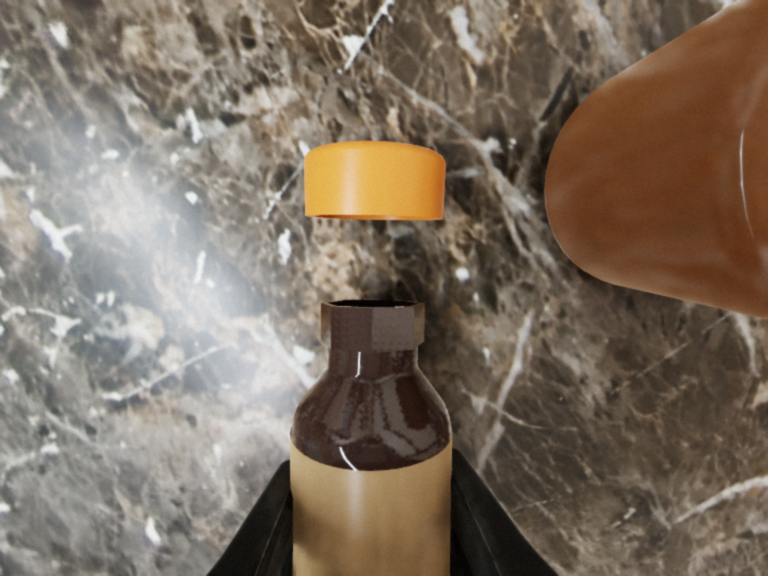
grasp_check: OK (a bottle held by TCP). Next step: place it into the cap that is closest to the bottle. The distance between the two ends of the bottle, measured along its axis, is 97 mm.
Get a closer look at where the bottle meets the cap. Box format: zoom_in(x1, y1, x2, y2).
zoom_in(190, 116, 650, 576)
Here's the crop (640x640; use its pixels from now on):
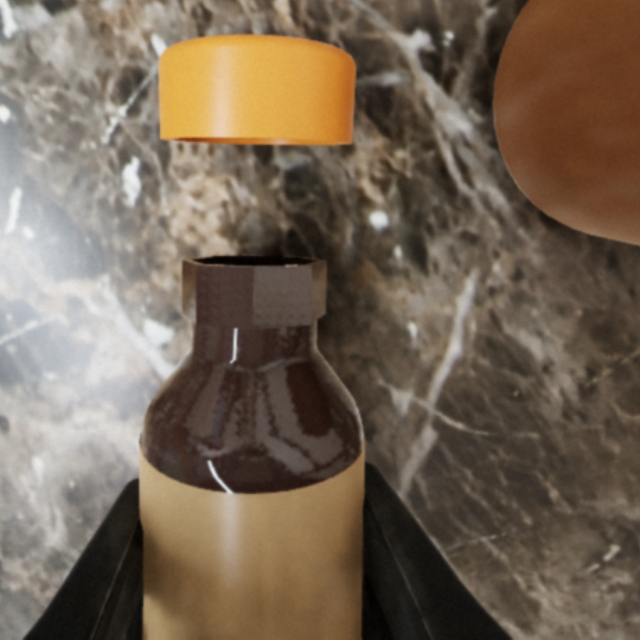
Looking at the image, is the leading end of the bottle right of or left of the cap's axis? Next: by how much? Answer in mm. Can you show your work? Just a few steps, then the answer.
Leading end at [254, 260], cap at [256, 141]
Gap along the axis ≈ 22.1 mm
Pushed straight in, it lands at [256, 142]
Its miss has a component of 0.2 px left
Scale that way ≈ 5.57 px/mm
Offset = 0.2 / 5.57 = 0.0 mm
Answer: 0.0 mm
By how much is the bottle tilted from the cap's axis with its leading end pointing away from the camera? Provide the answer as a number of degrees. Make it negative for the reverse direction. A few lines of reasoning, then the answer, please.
If it were straight, the bottle would be seen about 103° from end-on
It's seen about 95° from end-on
Its rear end leans 103 - 95 = 8° toward the camera, so its leading end points away from the camera
Answer: 8
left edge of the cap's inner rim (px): [173, 139]
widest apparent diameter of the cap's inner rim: 166 px
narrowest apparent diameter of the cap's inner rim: 6 px
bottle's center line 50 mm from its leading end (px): [252, 514]
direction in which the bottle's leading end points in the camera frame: [0.01, -1.00, -0.04]
